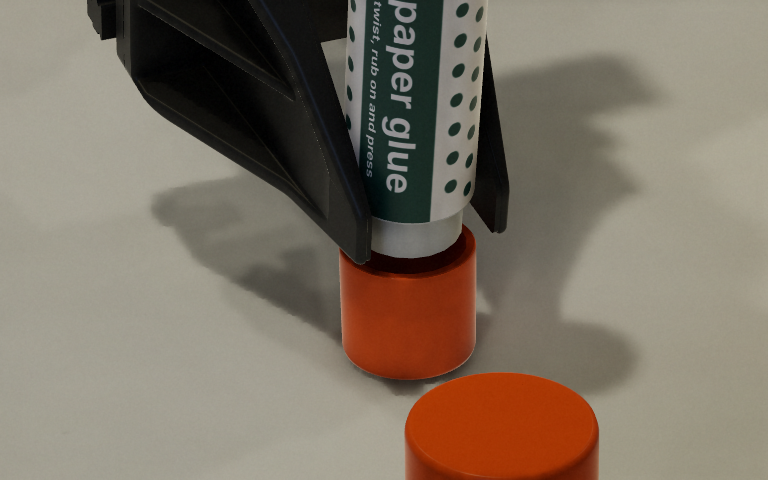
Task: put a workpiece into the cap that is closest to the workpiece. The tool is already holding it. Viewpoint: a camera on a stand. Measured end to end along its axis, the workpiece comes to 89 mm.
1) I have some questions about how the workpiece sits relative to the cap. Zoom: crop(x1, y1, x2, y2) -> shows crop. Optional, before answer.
crop(140, 0, 530, 390)
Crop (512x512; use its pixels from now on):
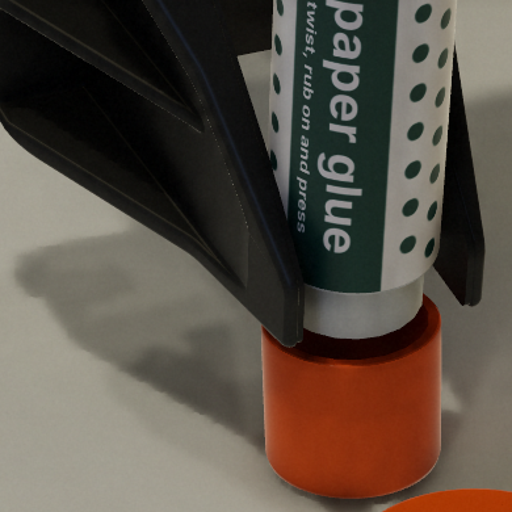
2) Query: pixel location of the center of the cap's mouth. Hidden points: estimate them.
(351, 319)
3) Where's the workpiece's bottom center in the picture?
(349, 293)
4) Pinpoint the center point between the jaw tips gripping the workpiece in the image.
(392, 294)
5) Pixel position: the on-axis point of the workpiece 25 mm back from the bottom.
(356, 165)
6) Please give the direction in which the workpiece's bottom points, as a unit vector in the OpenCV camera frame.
[-0.04, 0.79, 0.61]
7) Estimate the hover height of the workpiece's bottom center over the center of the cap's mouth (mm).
4.6
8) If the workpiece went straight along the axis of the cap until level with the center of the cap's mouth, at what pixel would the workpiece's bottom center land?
(349, 318)
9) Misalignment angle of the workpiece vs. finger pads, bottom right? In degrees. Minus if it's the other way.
0
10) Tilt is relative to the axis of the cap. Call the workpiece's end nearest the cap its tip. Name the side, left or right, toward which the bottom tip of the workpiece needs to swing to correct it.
right
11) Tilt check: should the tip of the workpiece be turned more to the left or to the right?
right
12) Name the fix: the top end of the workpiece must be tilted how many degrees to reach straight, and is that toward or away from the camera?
7 degrees away from the camera
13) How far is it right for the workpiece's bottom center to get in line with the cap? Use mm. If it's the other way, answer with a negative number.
+0.3
